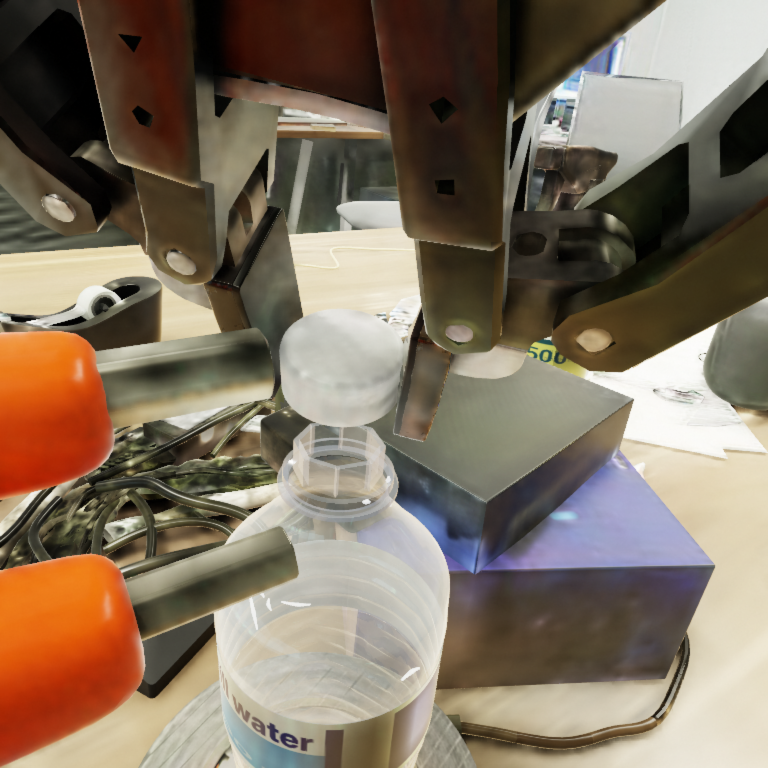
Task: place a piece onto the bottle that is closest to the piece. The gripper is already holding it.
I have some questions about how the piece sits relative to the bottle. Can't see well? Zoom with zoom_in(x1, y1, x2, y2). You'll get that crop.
zoom_in(160, 290, 400, 530)
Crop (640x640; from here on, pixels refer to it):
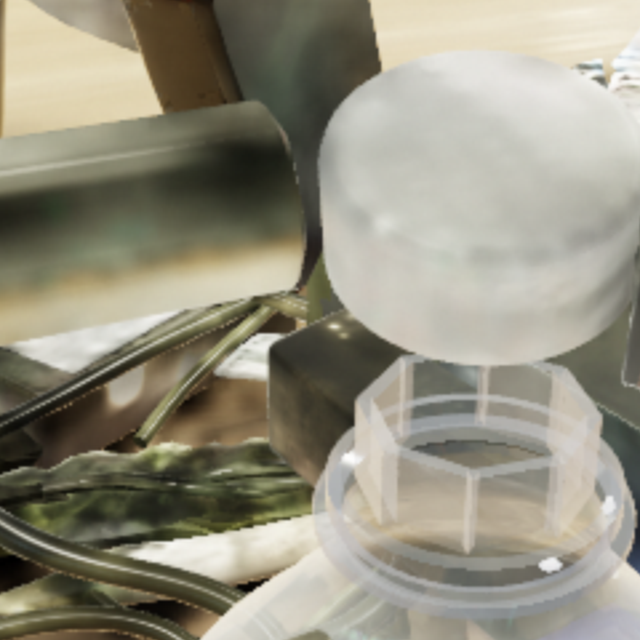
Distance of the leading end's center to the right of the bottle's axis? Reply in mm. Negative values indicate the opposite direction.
-0.5
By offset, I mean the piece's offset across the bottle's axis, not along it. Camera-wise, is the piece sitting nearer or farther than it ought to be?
nearer
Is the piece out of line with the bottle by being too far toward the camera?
Yes
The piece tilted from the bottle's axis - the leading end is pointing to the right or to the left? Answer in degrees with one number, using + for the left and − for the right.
1
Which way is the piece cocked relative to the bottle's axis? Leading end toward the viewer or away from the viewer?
away
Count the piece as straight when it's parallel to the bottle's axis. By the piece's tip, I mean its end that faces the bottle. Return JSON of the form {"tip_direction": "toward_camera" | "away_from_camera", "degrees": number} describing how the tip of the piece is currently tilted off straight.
{"tip_direction": "away_from_camera", "degrees": 16}
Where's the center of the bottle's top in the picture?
(480, 408)
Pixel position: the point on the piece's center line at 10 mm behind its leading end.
(492, 153)
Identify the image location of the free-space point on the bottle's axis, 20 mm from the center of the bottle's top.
(493, 206)
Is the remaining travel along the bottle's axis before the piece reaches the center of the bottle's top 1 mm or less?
no
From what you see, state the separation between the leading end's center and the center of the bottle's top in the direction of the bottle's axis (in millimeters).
17.7 mm
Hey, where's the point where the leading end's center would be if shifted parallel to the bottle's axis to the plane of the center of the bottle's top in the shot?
(473, 425)
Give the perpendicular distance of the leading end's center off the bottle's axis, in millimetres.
2.9 mm
